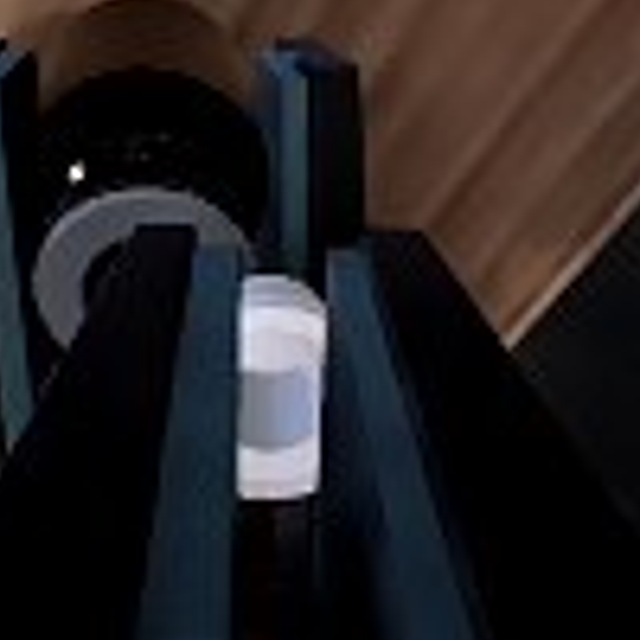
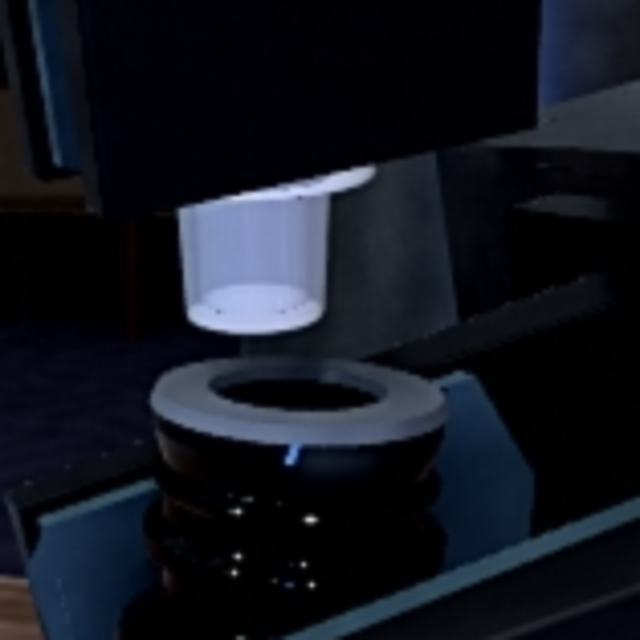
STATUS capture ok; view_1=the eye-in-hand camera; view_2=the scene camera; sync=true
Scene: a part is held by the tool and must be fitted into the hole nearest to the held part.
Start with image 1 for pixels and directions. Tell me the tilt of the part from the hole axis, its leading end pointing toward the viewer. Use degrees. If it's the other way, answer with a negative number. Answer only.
-6

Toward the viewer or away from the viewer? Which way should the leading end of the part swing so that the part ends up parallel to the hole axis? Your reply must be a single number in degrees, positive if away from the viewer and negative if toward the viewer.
-6

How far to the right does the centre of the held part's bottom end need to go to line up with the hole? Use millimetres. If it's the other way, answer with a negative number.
-9.8

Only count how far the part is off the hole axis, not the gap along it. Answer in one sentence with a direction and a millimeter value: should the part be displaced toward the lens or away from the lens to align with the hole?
It should be displaced 2.3 mm toward the lens.

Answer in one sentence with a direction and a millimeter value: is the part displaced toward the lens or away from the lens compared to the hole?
It is displaced 2.3 mm away from the lens.

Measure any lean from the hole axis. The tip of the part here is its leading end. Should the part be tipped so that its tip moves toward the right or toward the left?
Its tip should move toward the left.
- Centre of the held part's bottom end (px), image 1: (268, 326)
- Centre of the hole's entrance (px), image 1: (149, 294)
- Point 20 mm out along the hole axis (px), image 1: (150, 454)
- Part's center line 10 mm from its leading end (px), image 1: (271, 391)
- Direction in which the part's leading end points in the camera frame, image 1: [-0.04, -0.50, 0.87]
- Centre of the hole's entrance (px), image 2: (296, 387)
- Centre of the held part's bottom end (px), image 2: (254, 312)
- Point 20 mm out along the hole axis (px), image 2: (307, 72)
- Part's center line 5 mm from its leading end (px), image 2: (253, 246)
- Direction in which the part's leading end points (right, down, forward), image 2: [0.07, 0.94, 0.33]
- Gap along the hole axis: 3.1 mm
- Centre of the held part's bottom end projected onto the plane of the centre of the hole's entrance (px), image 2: (253, 354)
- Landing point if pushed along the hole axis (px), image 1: (264, 305)
